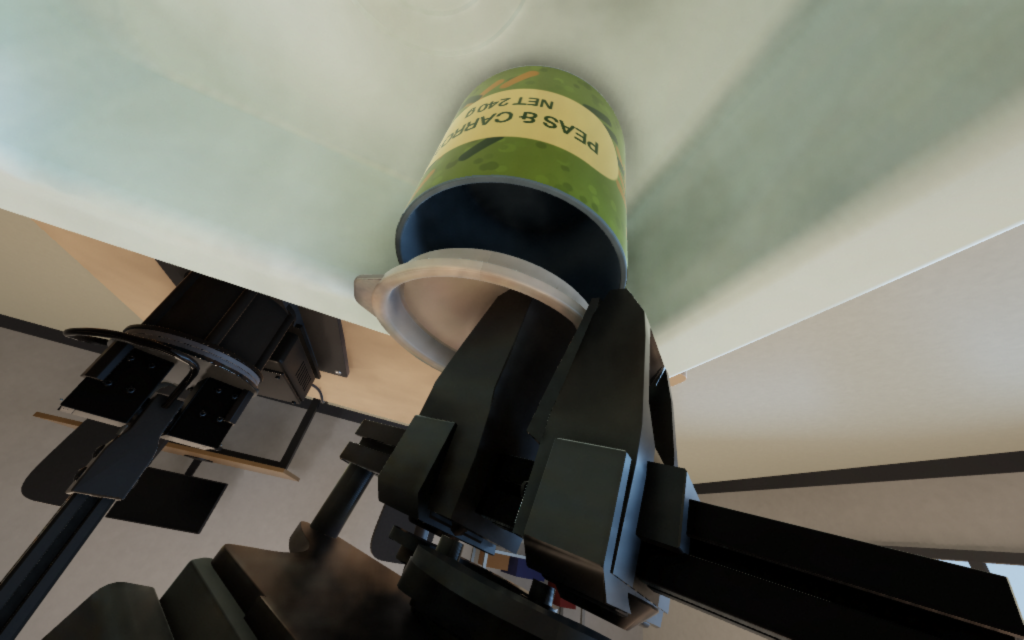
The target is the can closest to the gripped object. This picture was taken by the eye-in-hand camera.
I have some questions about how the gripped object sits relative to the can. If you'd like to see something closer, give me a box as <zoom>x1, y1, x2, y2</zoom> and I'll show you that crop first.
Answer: <zoom>280, 50, 650, 420</zoom>
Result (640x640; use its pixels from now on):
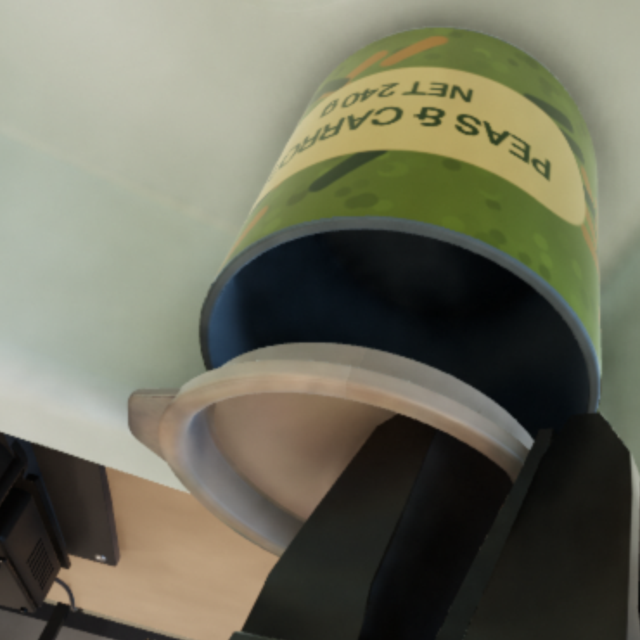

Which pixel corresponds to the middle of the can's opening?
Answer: (393, 397)

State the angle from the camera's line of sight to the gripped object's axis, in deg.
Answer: 59°

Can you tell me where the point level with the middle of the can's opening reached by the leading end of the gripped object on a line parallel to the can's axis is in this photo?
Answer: (381, 434)

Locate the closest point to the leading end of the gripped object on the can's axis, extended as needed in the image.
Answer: (385, 431)

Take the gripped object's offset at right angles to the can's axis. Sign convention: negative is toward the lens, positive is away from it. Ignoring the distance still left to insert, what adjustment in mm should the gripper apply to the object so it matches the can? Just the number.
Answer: -10

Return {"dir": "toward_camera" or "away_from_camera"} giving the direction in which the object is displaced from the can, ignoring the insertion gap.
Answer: {"dir": "away_from_camera"}

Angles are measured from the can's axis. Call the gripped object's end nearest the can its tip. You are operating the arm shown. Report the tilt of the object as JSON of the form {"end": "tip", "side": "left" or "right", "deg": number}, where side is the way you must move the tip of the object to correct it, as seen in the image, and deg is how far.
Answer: {"end": "tip", "side": "left", "deg": 3}

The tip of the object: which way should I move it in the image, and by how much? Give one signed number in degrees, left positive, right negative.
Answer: 3°

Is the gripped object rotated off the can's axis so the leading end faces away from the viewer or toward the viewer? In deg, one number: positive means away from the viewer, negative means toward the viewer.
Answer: -2

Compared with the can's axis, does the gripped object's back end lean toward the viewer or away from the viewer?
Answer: Away

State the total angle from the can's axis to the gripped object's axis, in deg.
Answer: 4°
